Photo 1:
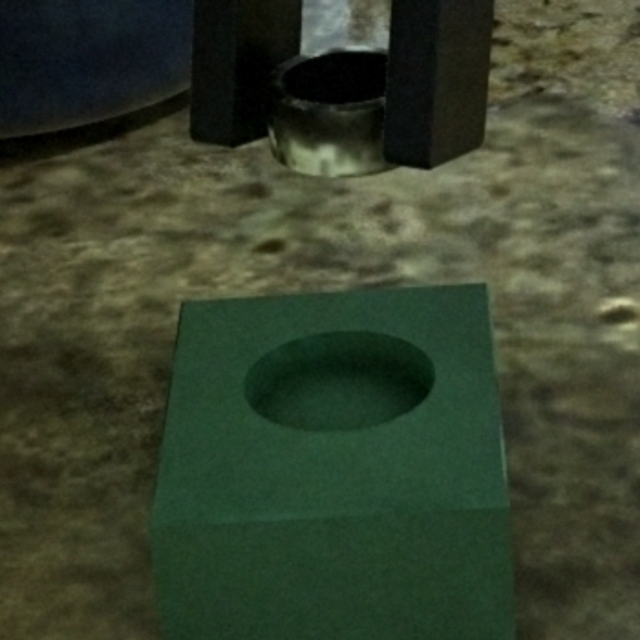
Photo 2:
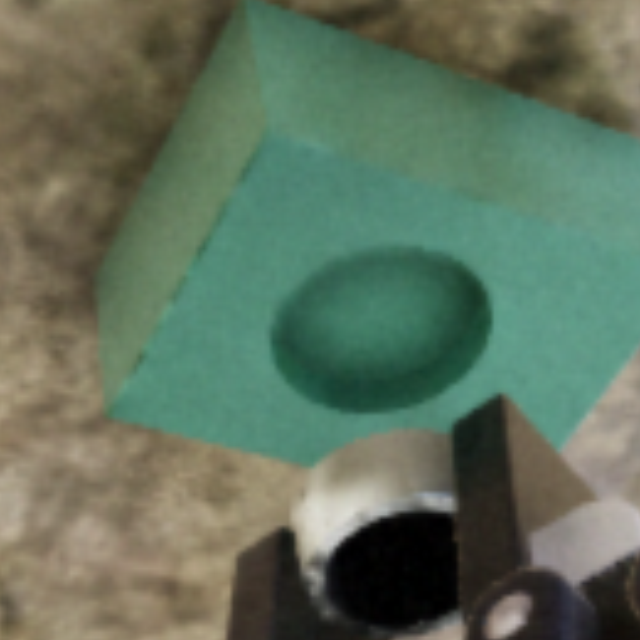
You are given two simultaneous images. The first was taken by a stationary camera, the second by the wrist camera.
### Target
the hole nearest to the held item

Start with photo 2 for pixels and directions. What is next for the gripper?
Shift the held item 3.1 mm right and 7.8 mm farther from the camera. Then push it straight in.
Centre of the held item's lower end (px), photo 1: (350, 144)
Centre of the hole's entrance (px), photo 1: (339, 379)
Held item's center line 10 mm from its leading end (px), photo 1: (345, 82)
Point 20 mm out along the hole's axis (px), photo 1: (328, 266)
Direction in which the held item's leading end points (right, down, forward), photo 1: [0.06, 0.87, 0.49]
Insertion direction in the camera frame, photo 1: [0.07, 0.86, 0.50]
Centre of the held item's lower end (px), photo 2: (395, 501)
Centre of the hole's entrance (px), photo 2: (382, 333)
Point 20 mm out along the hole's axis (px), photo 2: (407, 439)
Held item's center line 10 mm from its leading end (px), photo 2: (408, 565)
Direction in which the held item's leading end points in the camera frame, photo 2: [-0.17, -0.66, 0.73]
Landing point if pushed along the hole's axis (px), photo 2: (350, 295)
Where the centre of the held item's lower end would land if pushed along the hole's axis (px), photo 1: (367, 354)
